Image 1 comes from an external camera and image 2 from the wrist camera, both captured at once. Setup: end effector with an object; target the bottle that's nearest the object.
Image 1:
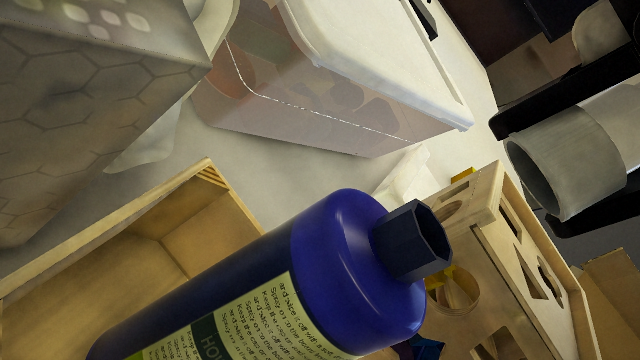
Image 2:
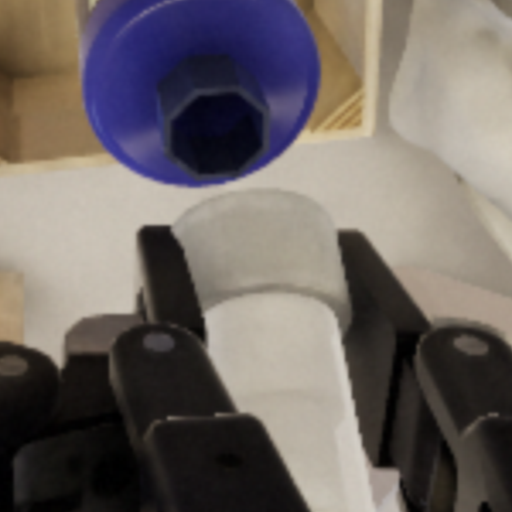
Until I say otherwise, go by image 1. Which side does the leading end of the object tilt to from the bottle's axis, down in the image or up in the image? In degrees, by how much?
down, 3 degrees
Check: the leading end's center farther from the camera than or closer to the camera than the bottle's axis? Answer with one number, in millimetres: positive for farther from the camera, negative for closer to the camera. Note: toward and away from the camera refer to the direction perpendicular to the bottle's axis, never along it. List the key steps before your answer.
Image 1: leading end at (531, 178), bottle at (432, 231)
Image 2: leading end at (250, 238), bottle at (217, 134)
Let g be the gap along the axis, d the offset away from image 1's camera, and s the offset downward in image 1
s ≈ -0.9 mm
In image 1 it looks 30.0 mm out along the axis: 0.95 g + 0.33 d = 30.0
In image 2 it looks -0.3 mm across the axis (right is positive): -0.56 d - 0.83 s = -0.3
Solving: g = 30.9 mm, d = 1.9 mm
=> 1.9
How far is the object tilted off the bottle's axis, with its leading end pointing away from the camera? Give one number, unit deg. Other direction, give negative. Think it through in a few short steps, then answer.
If it were straight, the object would be seen about 83° from end-on
It's seen about 103° from end-on
Its tail end leans 103 - 83 = 20° farther from the camera, so its leading end points closer to the camera
=> -20
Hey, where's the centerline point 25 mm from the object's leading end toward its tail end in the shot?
(618, 129)
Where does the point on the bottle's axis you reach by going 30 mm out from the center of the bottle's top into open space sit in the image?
(528, 183)
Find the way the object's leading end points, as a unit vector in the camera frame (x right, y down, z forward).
[-0.85, 0.51, 0.14]
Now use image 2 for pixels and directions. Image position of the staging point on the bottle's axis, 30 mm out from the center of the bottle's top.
(247, 224)
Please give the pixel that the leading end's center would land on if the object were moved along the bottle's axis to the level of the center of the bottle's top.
(219, 143)
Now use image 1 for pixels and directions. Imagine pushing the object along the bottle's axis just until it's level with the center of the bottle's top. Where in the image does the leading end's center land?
(433, 227)
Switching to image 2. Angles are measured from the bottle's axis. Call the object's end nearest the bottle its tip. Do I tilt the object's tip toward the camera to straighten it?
No.
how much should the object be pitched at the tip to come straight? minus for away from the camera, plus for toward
-18°
